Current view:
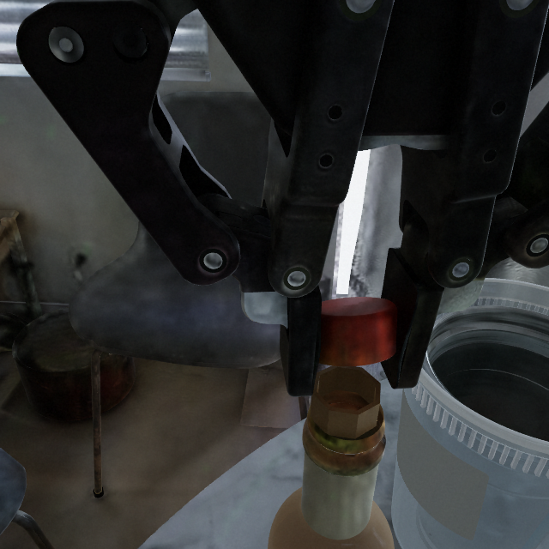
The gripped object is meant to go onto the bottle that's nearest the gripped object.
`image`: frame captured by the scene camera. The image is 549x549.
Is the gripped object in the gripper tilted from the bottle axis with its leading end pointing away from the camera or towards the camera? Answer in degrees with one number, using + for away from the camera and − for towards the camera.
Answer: -21

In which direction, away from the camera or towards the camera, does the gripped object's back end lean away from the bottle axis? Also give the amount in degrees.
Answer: Away, 21°

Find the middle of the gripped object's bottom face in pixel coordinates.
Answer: [351, 351]

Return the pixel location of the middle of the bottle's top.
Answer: [346, 387]

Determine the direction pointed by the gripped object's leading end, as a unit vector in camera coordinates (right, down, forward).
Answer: [0.06, 0.98, 0.16]

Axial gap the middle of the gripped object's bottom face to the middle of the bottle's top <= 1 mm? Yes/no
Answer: No

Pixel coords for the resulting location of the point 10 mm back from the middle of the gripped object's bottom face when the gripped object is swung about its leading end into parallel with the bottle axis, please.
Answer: [355, 322]
